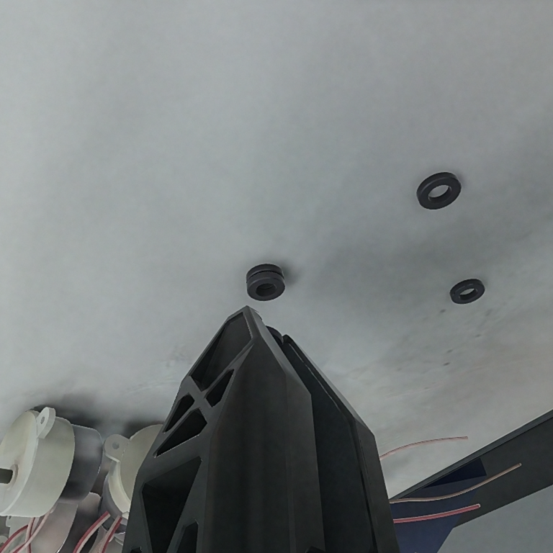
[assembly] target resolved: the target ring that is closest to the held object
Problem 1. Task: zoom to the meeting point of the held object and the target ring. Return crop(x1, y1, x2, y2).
crop(220, 240, 360, 380)
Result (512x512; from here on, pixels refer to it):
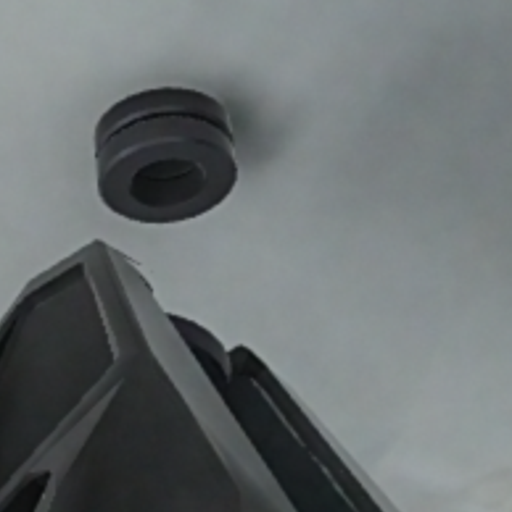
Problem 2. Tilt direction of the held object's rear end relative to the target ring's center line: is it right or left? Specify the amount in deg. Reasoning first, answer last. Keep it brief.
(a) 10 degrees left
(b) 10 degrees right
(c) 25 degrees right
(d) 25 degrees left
Leading end at (153, 359)
10 mm back along its center line: (138, 494)
If it were straight, that would be at (172, 506)
The difference has a component of 32.2 px left
At about 17.51 px/mm, that's 32.2 / 17.51 = 1.8 mm
Its rear end leans asin(1.8 / 10) = 10° that way, so its leading end points right
So: a
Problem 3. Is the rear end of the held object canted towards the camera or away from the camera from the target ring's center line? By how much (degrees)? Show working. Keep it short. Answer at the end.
If it were straight, the held object would be seen about 58° from end-on
It's seen about 50° from end-on
Its rear end leans 58 - 50 = 8° towards the camera, so its leading end points away from the camera
So: Towards, 8 degrees
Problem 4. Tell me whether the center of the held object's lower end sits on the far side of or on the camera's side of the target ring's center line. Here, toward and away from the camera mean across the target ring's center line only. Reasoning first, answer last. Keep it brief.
Leading end at (153, 359), target ring at (168, 183)
Gap along the axis ≈ 15.6 mm
Pushed straight on, it lands at (126, 160)
Its miss has a component of 28.9 px towards the camera
Scale that way ≈ 9.19 px/mm
Offset = 28.9 / 9.19 = 3.1 mm
So: Camera's side
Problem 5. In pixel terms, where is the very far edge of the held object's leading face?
(158, 409)
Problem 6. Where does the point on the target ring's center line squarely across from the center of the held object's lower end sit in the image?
(197, 380)
